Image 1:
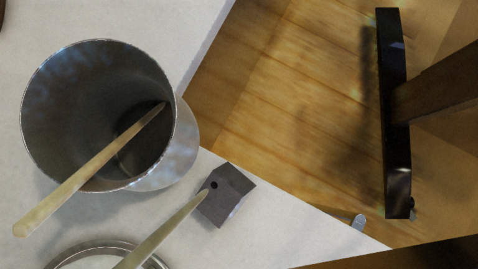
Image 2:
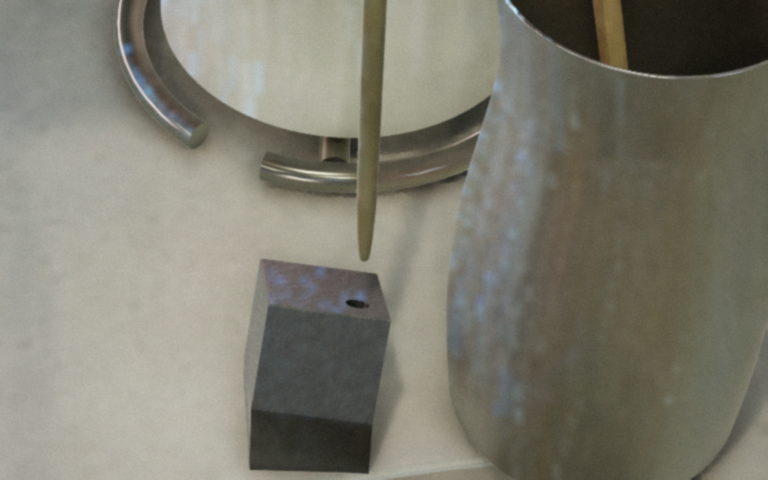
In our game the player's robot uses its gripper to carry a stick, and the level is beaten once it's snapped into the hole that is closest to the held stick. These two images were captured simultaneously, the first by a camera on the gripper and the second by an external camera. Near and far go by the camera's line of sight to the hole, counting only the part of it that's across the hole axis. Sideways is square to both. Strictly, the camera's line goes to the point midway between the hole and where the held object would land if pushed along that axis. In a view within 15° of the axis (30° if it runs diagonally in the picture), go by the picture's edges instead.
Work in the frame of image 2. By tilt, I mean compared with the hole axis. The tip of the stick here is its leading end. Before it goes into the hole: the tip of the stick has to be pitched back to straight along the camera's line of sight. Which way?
Toward the lens

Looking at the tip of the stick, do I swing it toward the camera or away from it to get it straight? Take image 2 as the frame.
Toward

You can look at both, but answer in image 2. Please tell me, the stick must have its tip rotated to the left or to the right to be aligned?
To the left.
